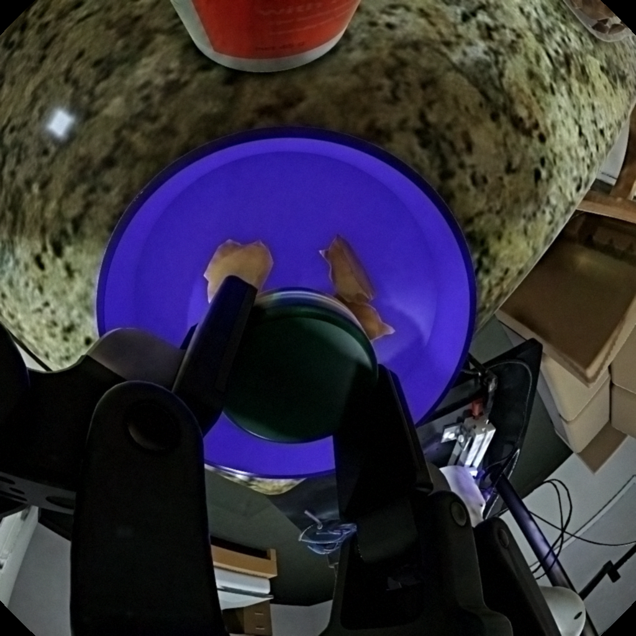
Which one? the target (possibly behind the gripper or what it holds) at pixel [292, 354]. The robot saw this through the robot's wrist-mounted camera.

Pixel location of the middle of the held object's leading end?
(292, 357)

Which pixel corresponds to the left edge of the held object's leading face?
(220, 364)

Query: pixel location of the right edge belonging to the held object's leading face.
(364, 348)

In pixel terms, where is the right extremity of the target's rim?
(468, 331)

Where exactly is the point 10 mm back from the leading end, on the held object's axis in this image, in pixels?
(294, 379)

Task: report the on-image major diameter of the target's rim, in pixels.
366 px

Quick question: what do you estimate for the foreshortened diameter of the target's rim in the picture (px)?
336 px

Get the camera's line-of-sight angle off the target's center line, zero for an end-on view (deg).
31.3°

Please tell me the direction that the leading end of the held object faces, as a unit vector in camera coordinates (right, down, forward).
[-0.13, -0.40, 0.91]

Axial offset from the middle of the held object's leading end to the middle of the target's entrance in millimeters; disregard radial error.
1.1 mm

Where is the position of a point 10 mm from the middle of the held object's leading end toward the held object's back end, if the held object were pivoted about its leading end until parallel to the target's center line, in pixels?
(295, 379)

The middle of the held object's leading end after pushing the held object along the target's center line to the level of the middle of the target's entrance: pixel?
(292, 355)

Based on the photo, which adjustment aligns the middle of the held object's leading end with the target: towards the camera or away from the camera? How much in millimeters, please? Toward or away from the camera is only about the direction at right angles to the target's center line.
towards, 0.1 mm

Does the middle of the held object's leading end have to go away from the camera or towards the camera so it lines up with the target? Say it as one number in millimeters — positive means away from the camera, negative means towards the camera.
-0.1

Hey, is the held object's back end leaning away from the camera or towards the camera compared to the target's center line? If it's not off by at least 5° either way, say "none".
none
